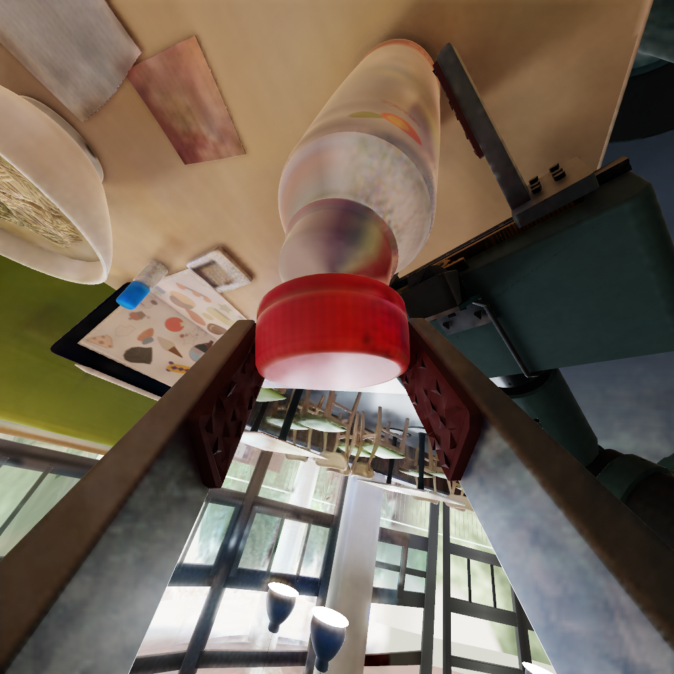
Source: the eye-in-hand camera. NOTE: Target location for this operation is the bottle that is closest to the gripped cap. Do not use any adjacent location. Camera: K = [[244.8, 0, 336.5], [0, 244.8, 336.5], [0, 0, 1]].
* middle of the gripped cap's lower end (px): (332, 317)
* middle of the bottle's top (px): (331, 282)
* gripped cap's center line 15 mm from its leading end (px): (333, 367)
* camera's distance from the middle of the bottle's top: 8.1 cm
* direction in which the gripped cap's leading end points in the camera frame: [-0.03, -0.91, 0.41]
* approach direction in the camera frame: [0.23, -0.82, 0.53]
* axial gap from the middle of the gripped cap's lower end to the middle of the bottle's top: 14 mm
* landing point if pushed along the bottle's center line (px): (342, 284)
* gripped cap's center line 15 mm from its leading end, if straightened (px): (318, 363)
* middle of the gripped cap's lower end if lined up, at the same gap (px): (319, 315)
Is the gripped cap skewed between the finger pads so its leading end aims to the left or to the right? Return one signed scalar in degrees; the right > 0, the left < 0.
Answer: 0
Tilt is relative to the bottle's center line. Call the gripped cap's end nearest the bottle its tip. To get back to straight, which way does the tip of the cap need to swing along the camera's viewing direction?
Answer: Away from the camera
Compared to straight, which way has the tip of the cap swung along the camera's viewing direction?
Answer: Toward the camera
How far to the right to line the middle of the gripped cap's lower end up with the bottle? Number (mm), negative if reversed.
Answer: -4
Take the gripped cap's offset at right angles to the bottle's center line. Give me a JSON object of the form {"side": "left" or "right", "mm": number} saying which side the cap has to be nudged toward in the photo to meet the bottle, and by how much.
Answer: {"side": "left", "mm": 4}
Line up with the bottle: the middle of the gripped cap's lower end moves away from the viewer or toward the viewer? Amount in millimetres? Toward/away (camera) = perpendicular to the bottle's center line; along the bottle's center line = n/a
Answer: away, 1 mm
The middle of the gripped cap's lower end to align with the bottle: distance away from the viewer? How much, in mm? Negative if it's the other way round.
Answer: 1
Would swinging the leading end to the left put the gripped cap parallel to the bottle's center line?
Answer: no
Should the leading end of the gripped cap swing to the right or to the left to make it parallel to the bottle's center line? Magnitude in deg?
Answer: right, 16°
